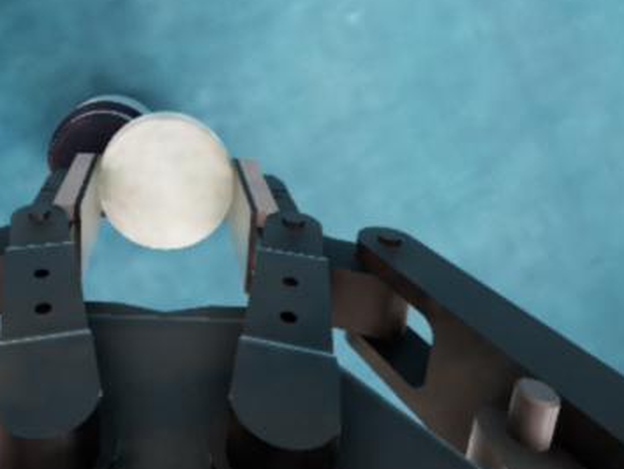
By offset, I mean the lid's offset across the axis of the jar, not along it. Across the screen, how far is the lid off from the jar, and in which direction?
20.5 mm to the right

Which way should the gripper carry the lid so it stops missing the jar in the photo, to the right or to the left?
It should carry it to the left.

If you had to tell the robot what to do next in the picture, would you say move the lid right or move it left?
I'd say move it left.
